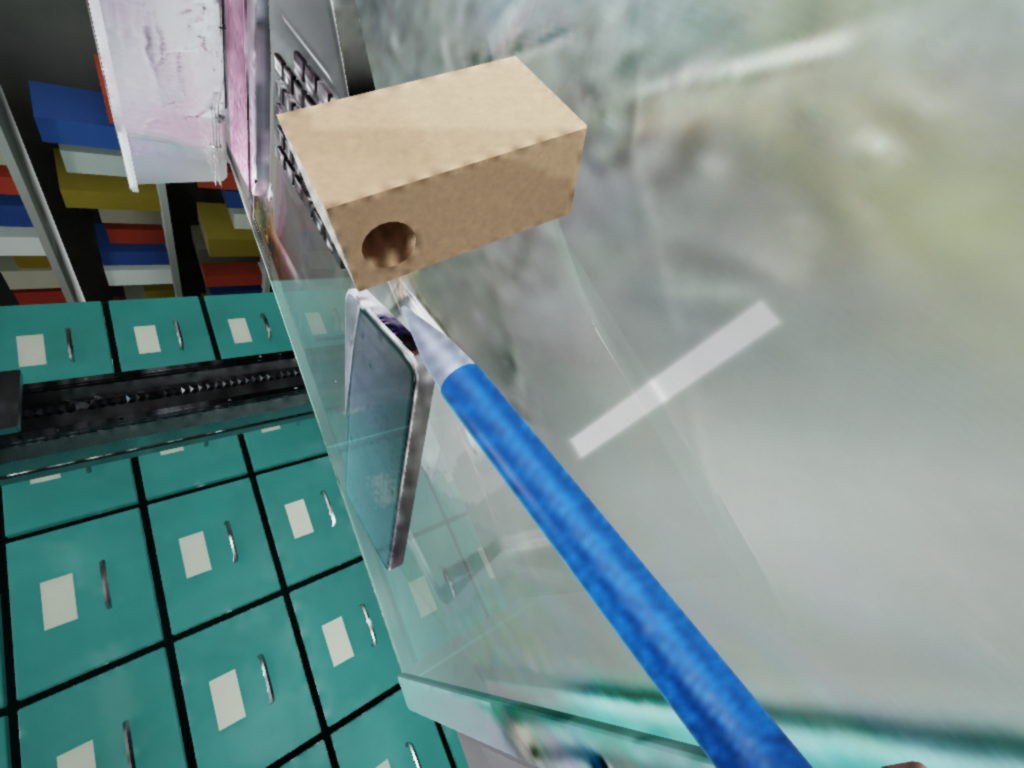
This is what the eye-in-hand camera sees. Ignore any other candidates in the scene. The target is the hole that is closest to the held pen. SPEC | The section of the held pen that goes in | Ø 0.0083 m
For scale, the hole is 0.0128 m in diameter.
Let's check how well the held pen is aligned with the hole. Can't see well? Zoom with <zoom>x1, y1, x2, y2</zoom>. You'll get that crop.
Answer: <zoom>170, 120, 530, 480</zoom>
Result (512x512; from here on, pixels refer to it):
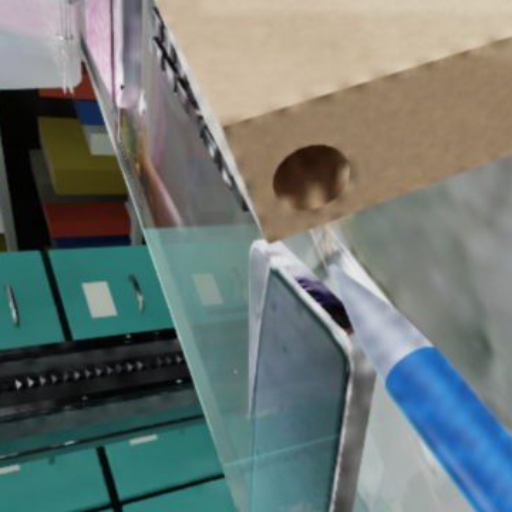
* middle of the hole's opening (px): (312, 178)
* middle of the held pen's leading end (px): (331, 267)
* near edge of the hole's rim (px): (296, 149)
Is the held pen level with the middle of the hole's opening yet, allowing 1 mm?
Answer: no
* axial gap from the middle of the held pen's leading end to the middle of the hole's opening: 21.5 mm
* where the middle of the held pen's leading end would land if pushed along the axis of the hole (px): (277, 168)
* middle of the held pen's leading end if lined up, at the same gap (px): (367, 273)
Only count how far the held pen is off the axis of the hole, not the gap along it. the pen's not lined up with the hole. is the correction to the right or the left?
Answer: to the right
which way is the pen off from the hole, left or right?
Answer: left
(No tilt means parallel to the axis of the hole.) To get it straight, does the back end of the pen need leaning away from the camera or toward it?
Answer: Away from the camera
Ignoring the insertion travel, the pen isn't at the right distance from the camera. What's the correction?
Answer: Move it farther from the camera.
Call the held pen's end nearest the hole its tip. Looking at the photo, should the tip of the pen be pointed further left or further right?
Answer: It should be pointed further right.
